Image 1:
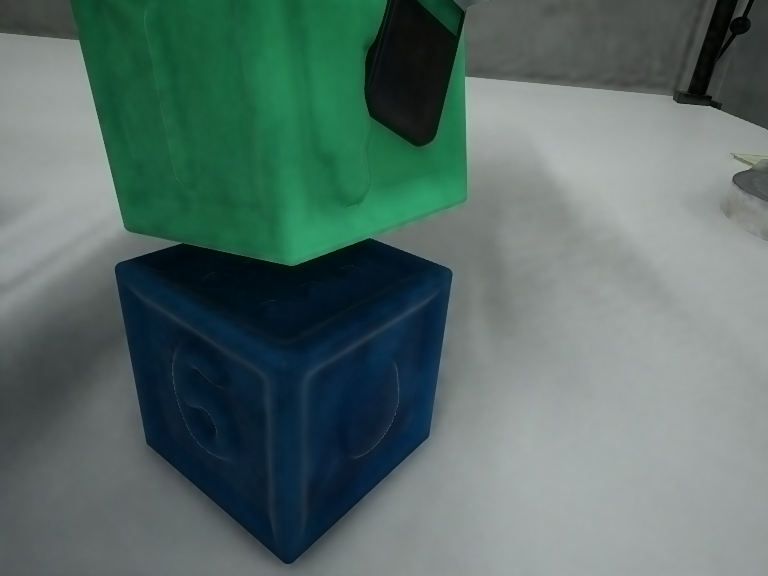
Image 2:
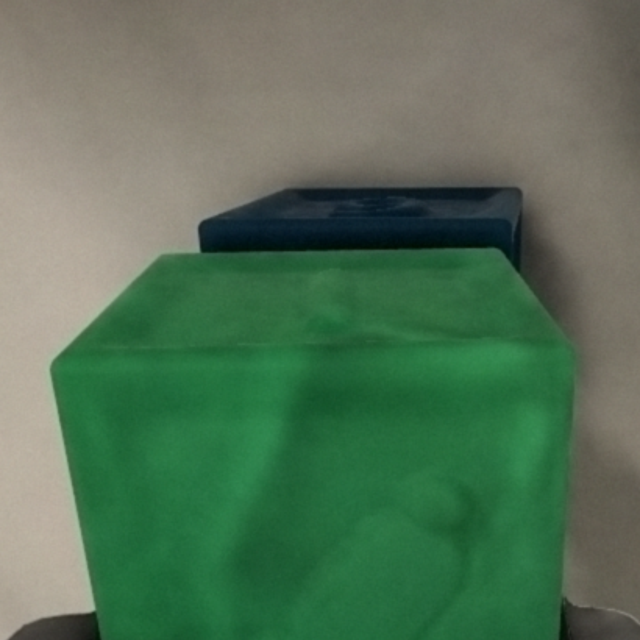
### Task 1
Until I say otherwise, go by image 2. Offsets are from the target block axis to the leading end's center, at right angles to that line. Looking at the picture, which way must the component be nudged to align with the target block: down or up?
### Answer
Up

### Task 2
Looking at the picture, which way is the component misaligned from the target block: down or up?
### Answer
Down

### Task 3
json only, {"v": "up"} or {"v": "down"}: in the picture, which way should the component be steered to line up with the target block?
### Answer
{"v": "up"}

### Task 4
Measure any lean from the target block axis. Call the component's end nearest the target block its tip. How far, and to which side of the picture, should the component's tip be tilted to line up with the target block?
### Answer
12° to the right

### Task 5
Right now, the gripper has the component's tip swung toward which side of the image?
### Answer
Left

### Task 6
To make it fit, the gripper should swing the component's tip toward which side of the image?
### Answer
Right
